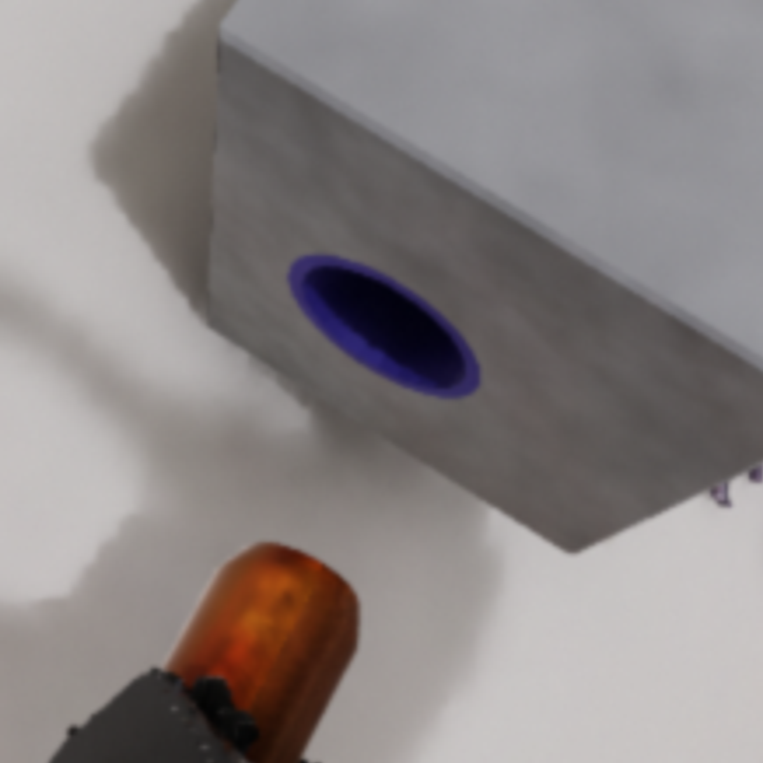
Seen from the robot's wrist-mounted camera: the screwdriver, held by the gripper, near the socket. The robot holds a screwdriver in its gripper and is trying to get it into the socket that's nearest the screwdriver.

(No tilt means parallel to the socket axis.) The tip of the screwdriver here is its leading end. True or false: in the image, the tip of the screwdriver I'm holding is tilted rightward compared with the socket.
False
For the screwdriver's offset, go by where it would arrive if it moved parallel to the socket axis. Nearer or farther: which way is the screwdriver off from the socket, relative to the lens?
Nearer
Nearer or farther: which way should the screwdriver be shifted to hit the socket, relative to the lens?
Farther
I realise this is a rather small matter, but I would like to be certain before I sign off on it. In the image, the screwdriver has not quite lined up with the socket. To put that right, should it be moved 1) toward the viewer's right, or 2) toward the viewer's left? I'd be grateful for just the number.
2
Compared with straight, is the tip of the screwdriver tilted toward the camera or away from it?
The tip is tilted 14° away from the camera.
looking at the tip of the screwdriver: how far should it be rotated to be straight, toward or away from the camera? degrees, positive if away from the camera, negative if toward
-14°
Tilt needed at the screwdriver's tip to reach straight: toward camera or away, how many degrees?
Toward, 14°
